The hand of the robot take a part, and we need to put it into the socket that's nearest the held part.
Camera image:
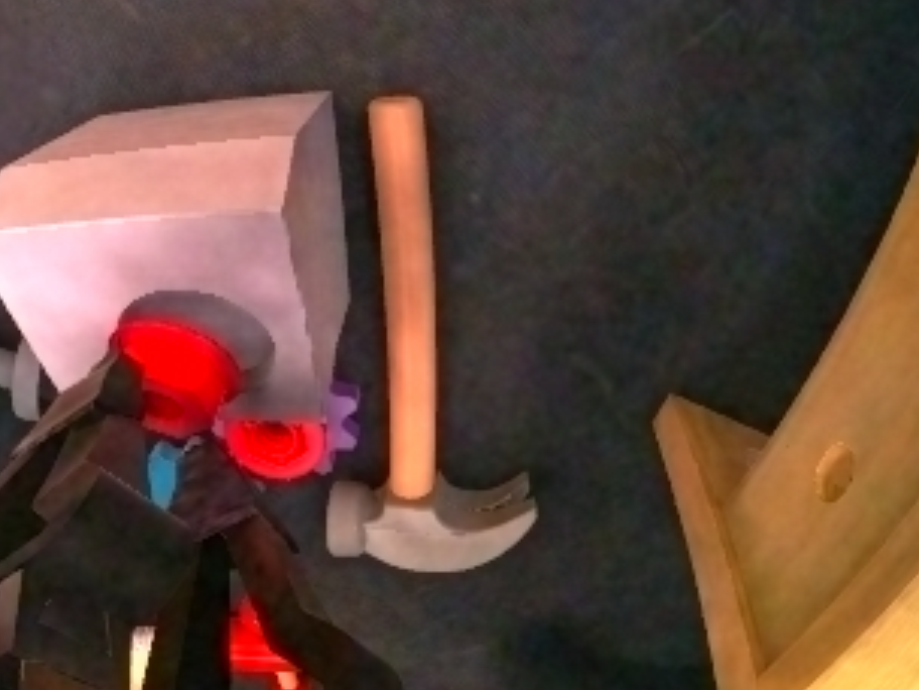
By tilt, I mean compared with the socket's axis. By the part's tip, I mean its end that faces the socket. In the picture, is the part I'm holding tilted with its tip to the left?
No
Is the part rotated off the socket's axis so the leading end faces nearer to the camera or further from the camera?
Nearer
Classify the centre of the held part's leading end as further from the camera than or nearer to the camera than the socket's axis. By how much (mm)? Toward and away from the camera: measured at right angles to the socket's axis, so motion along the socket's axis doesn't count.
6 mm further
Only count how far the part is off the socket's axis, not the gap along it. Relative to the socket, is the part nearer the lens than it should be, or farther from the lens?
Farther
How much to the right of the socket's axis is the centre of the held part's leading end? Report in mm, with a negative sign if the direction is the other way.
-4
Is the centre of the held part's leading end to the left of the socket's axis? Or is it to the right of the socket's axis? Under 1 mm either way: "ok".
Left
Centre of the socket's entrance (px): (195, 347)
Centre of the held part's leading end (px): (175, 363)
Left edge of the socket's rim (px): (116, 325)
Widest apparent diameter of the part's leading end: 141 px
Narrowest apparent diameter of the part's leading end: 75 px
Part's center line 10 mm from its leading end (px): (162, 397)
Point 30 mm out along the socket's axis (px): (166, 453)
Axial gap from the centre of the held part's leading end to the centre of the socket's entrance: 2 mm
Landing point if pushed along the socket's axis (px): (176, 358)
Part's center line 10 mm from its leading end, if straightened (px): (165, 396)
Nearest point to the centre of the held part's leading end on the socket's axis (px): (193, 352)
